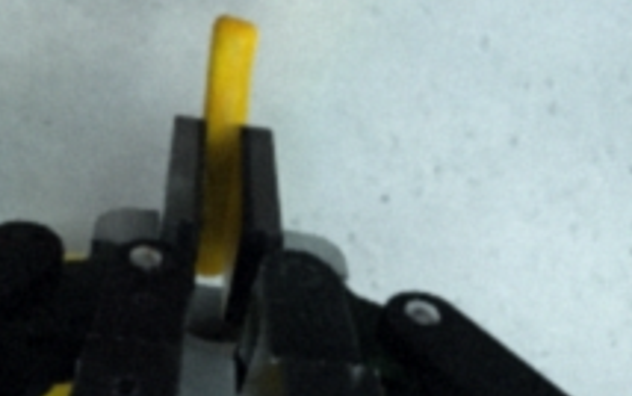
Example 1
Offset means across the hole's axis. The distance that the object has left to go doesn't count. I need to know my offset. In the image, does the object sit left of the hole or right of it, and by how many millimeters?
Left of it, 5.0 mm
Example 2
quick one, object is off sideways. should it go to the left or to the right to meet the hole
to the right
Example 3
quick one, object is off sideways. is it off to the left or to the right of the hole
to the left
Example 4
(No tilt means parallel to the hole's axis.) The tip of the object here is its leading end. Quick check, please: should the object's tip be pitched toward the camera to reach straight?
No
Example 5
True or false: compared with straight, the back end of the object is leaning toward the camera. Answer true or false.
false
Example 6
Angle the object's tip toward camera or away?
away
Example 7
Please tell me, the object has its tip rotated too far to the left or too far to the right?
Too far to the right.
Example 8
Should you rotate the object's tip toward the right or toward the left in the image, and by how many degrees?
Toward the left, 3°
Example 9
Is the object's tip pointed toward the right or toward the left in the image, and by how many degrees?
Toward the right, 3°
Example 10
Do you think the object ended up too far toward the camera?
No
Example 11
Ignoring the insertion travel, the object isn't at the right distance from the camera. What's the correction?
Bring it closer to the camera.
